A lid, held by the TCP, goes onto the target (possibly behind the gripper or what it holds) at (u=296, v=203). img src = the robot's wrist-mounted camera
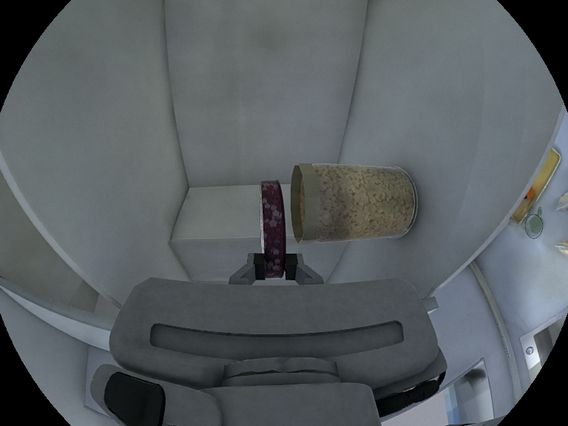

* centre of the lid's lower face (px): (278, 228)

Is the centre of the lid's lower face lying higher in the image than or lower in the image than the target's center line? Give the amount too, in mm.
lower, 27 mm

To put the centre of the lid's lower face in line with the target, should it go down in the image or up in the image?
up
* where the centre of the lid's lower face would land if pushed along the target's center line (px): (300, 228)
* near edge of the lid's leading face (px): (286, 232)

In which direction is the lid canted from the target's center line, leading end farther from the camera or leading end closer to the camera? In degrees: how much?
farther, 1°

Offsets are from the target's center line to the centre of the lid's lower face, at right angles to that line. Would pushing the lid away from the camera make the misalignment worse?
No

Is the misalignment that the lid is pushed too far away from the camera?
No
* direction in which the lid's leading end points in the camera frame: [0.99, -0.03, 0.14]
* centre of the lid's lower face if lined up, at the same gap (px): (276, 204)
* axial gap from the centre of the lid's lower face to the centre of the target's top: 23 mm
